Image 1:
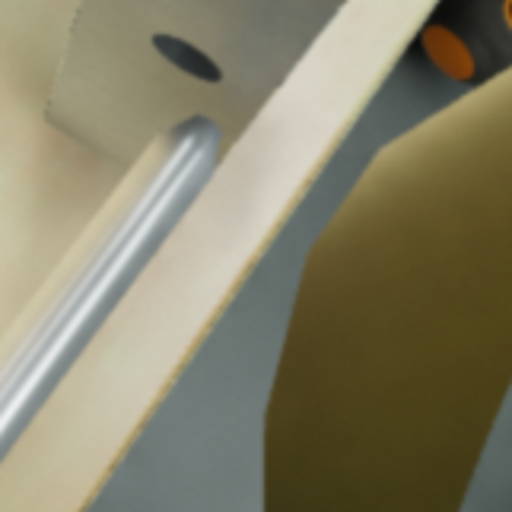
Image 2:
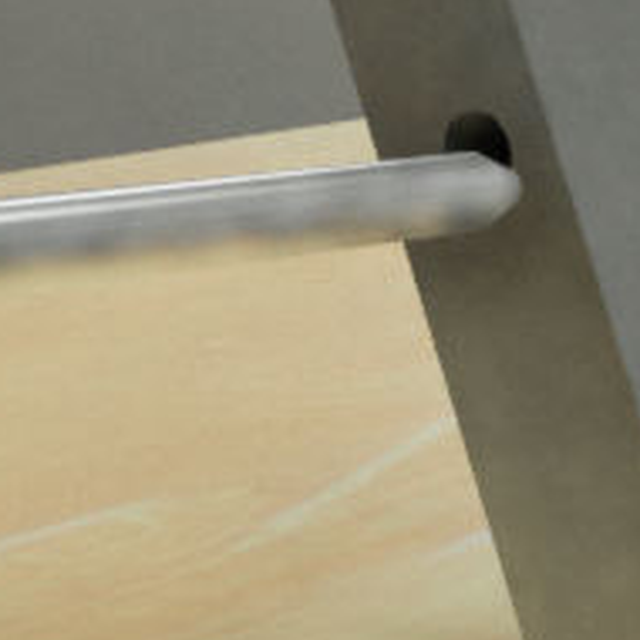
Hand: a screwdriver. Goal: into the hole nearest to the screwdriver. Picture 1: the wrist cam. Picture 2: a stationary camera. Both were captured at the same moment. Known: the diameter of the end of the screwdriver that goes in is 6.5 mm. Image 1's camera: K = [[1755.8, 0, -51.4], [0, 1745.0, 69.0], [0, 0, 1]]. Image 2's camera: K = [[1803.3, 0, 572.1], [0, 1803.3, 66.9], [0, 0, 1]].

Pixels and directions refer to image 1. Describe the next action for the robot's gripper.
Swing the screwdriver's tail end 4° right and 5° away from the camera, pivoting on its leading end. Shift the screwdriver 5 mm left and 4 mm toward the camera. Then guide it straight in.
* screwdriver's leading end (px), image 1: (207, 125)
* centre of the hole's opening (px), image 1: (186, 57)
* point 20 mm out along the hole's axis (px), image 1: (73, 234)
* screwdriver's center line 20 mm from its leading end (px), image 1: (84, 288)
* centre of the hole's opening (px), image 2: (476, 153)
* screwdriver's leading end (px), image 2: (508, 187)
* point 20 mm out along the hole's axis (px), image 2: (307, 186)
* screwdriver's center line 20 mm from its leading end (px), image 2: (316, 209)
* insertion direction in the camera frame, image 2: [0.60, -0.09, 0.79]
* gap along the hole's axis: 3 mm
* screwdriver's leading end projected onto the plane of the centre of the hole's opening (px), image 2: (533, 181)
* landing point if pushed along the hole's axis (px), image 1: (225, 97)
